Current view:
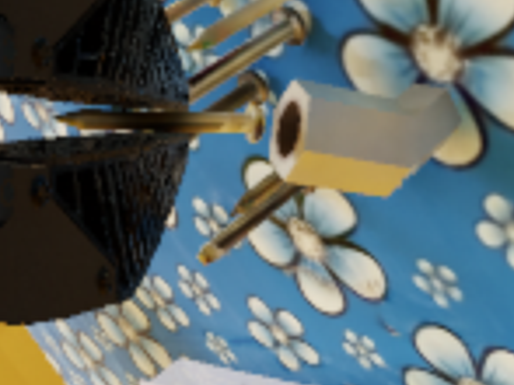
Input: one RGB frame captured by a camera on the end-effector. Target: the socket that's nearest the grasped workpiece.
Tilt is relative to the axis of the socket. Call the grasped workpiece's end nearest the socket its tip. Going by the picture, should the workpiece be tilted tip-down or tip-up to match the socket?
tip-down
